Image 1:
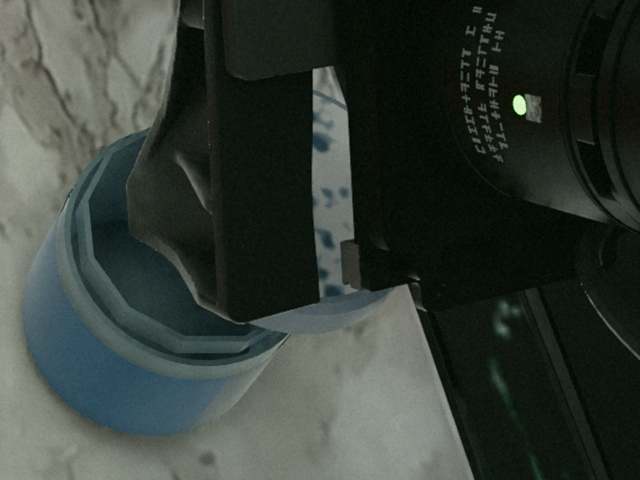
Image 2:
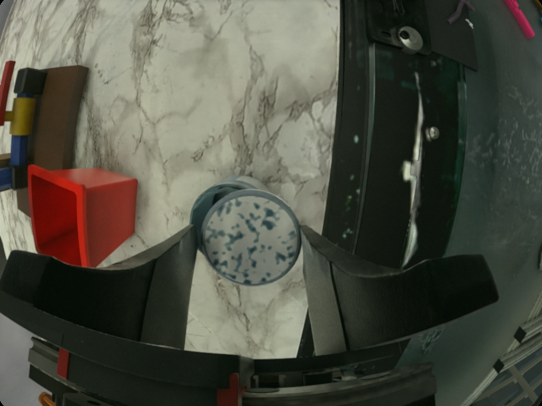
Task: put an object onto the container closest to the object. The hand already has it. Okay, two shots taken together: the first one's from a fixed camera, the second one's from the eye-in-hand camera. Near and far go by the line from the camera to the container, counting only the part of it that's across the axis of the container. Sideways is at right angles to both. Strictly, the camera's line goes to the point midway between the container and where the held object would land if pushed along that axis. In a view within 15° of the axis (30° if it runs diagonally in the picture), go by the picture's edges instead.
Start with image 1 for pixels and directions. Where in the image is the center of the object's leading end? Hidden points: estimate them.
(279, 214)
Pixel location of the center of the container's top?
(202, 229)
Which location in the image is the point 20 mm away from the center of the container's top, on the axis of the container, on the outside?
(226, 193)
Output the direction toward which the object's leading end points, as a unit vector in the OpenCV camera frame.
[-0.36, 0.51, 0.78]
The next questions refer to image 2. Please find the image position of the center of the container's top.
(227, 230)
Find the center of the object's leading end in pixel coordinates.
(251, 237)
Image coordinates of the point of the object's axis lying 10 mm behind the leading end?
(250, 242)
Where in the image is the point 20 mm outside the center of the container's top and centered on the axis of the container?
(219, 241)
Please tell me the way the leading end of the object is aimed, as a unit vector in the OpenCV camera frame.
[-0.03, -0.14, 0.99]
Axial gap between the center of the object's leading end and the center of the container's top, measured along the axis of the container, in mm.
4.9 mm
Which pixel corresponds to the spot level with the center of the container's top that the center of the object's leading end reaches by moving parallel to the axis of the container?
(252, 234)
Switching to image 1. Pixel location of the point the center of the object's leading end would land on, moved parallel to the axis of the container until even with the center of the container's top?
(272, 222)
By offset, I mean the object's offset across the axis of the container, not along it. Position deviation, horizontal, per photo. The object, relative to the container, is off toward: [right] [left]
Right
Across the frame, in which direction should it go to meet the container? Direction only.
left
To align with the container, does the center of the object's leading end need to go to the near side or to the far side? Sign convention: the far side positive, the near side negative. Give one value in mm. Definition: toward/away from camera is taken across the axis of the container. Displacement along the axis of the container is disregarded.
-12.5
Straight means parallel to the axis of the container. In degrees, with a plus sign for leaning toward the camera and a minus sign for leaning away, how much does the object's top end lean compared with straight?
-7.6°
